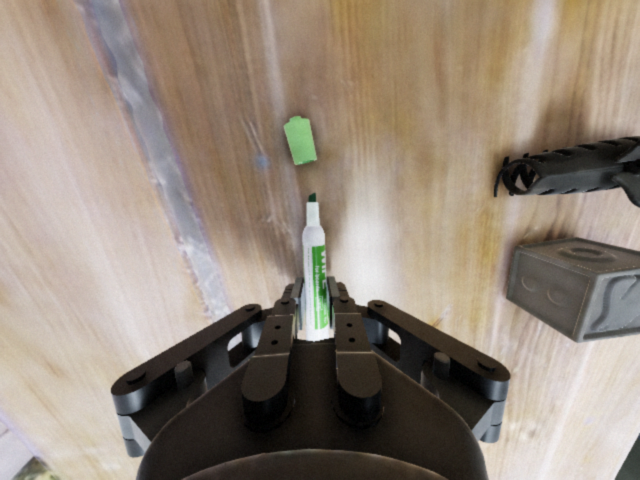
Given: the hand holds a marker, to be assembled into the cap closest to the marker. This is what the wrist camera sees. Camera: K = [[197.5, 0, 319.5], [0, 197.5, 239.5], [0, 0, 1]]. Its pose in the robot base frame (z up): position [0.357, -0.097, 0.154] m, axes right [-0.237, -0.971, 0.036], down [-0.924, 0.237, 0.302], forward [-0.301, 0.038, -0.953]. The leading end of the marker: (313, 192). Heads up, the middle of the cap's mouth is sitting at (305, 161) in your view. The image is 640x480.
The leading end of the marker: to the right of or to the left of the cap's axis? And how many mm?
left, 0.1 mm
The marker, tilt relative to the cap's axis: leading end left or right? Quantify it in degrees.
right, 12°
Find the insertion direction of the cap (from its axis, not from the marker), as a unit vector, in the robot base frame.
[1.00, 0.00, 0.00]
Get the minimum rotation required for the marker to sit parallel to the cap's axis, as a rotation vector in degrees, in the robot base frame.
[0, -6, 12]
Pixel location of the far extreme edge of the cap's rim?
(306, 162)
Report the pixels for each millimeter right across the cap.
1.5
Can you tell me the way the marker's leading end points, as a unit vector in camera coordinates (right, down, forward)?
[-0.03, -0.98, -0.20]
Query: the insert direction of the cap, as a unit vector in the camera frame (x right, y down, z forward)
[-0.24, -0.92, -0.30]
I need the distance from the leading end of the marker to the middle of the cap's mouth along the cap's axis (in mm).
20.6 mm
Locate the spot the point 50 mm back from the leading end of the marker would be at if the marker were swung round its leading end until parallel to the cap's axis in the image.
(329, 257)
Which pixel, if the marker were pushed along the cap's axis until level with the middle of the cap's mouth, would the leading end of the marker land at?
(305, 161)
